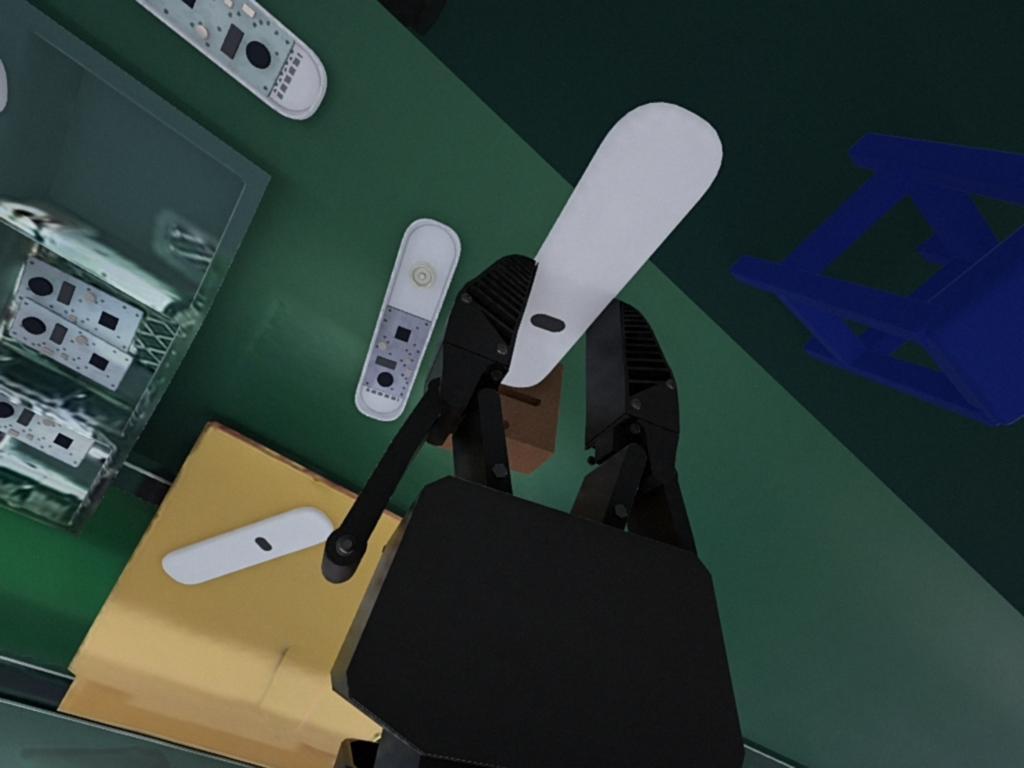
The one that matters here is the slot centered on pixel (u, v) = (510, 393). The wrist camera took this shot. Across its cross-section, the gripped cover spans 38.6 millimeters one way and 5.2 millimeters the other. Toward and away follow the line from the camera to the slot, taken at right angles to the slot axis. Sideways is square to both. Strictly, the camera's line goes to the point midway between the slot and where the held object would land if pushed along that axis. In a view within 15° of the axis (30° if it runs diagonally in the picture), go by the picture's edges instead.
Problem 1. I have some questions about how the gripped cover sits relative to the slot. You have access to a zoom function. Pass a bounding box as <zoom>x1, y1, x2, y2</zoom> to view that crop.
<zoom>350, 220, 650, 520</zoom>
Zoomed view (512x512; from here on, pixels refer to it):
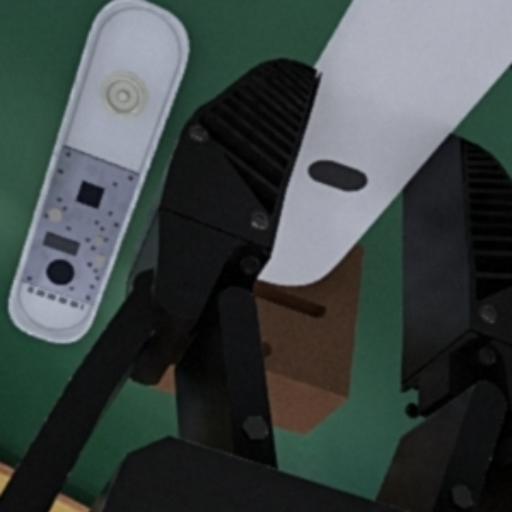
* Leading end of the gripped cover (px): (259, 276)
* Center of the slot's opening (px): (273, 295)
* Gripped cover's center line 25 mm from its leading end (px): (289, 235)
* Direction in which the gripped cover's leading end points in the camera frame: [-0.38, 0.49, 0.79]
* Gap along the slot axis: 4 mm
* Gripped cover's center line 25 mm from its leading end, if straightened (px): (288, 235)
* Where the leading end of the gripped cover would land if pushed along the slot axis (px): (255, 282)
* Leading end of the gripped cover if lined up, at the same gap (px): (277, 289)

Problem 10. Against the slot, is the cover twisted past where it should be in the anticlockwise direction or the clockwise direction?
anticlockwise

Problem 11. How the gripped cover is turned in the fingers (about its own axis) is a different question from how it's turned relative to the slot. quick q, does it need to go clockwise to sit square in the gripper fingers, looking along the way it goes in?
yes

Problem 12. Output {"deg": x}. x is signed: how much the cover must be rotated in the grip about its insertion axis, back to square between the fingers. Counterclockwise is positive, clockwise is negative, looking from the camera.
{"deg": -6}

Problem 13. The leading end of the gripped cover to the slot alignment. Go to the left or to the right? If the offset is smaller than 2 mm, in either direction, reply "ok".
Right

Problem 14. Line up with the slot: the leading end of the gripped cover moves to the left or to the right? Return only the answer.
Right
